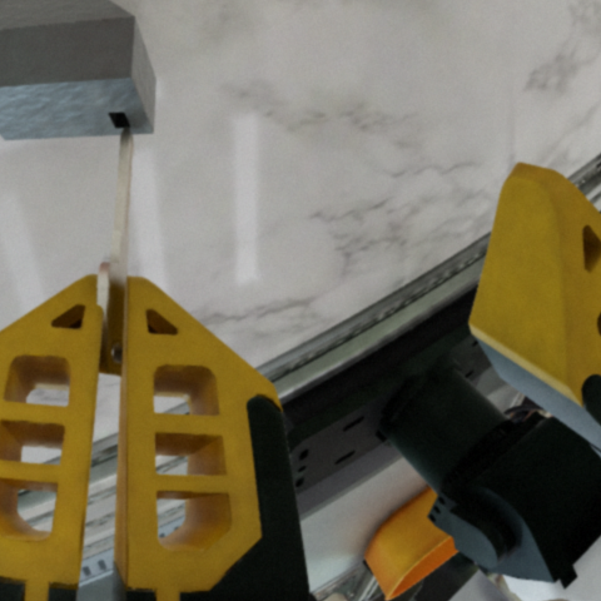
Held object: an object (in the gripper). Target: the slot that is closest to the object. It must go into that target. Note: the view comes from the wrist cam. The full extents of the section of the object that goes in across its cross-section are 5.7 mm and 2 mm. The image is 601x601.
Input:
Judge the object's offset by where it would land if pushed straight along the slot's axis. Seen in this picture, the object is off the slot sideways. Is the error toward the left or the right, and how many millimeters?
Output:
Toward the right, 2 mm

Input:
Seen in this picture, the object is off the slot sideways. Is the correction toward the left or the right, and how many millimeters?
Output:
Toward the left, 2 mm

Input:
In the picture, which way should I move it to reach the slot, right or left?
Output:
left

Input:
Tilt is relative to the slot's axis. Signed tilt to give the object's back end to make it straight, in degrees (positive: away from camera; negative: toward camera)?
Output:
-3°

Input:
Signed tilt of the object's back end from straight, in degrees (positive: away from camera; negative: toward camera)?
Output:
+3°

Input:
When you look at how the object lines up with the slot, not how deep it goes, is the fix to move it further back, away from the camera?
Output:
No

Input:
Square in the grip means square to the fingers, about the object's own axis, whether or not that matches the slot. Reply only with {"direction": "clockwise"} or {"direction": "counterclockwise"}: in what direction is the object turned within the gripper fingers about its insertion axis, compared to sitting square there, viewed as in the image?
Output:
{"direction": "counterclockwise"}

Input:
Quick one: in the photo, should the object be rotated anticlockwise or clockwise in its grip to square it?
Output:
It should be rotated clockwise in its grip.

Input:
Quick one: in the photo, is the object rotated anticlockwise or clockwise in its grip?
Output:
It's rotated anticlockwise in its grip.
